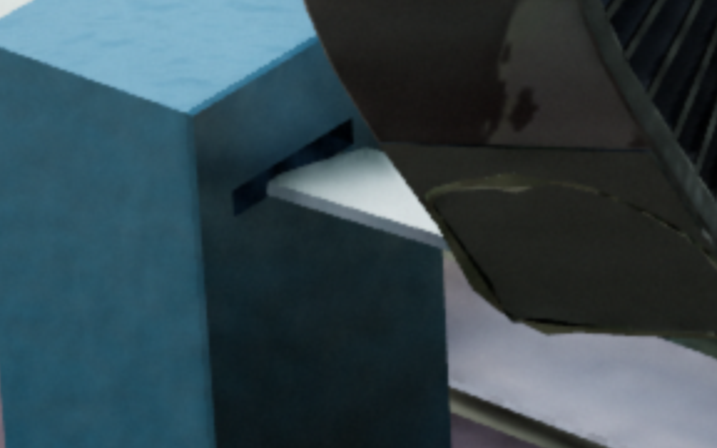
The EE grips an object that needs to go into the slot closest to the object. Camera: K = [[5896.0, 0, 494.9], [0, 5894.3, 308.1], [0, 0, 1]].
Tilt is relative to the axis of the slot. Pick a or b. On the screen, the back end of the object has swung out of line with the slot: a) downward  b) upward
b

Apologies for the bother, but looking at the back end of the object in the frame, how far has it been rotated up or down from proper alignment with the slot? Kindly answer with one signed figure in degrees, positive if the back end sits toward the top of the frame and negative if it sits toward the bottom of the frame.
+2°
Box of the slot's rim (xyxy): [232, 117, 353, 217]
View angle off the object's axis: 58°
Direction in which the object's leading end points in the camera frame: [-0.83, -0.26, 0.50]
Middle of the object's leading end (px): (311,168)
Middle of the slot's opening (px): (293,167)

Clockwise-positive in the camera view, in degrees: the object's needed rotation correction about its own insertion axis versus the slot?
-13°

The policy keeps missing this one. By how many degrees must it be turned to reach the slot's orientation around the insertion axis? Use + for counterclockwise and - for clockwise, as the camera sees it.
13°
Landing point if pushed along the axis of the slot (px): (293,162)
